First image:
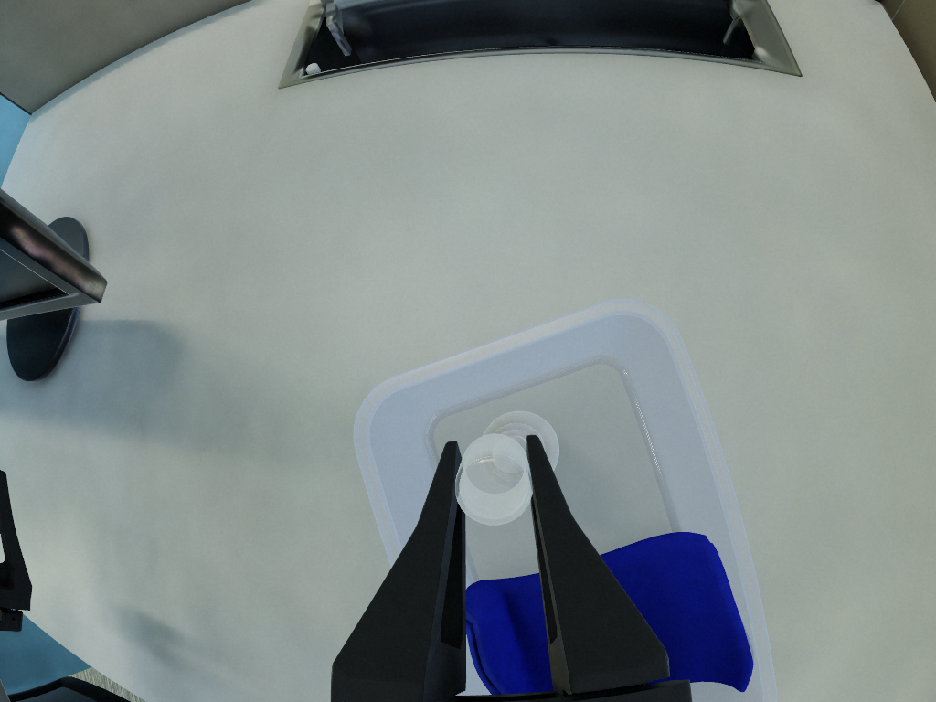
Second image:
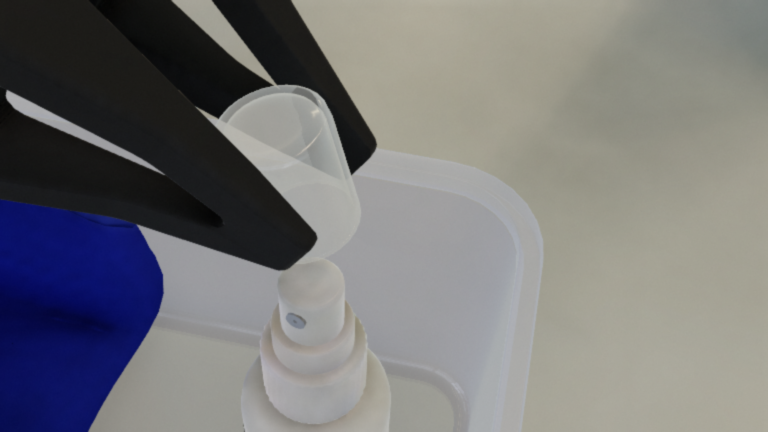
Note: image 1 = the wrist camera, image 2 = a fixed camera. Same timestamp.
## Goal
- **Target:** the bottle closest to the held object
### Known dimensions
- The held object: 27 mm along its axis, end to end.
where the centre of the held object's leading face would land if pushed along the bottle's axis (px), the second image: [309, 260]
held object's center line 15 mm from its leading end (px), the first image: [494, 478]
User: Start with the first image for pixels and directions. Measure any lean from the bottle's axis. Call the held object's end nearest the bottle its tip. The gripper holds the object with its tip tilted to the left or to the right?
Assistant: The tip is tilted to the left.
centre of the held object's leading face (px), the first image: [495, 465]
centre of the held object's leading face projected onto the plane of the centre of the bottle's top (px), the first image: [499, 463]
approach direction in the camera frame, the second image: [-0.03, 0.65, 0.76]
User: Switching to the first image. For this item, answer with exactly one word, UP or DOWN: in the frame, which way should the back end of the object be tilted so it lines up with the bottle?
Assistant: UP
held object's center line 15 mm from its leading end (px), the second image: [287, 169]
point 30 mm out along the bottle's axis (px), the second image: [306, 180]
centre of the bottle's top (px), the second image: [310, 281]
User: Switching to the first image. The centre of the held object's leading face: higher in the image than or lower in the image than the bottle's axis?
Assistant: lower
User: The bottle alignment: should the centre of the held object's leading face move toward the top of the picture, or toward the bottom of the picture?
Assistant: up
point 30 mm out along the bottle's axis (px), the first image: [502, 458]
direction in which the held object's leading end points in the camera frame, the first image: [0.07, -0.01, 1.00]
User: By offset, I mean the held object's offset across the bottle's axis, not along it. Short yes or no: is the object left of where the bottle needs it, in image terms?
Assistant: Yes
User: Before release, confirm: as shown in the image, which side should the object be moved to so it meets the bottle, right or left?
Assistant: Right
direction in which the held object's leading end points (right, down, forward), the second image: [0.18, 0.64, 0.74]
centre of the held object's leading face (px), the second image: [307, 221]
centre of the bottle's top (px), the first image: [511, 454]
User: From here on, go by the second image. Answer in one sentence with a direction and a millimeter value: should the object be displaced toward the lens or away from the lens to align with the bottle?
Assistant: It should be displaced 5 mm toward the lens.
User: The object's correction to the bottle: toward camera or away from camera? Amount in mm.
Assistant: Toward camera, 5 mm.
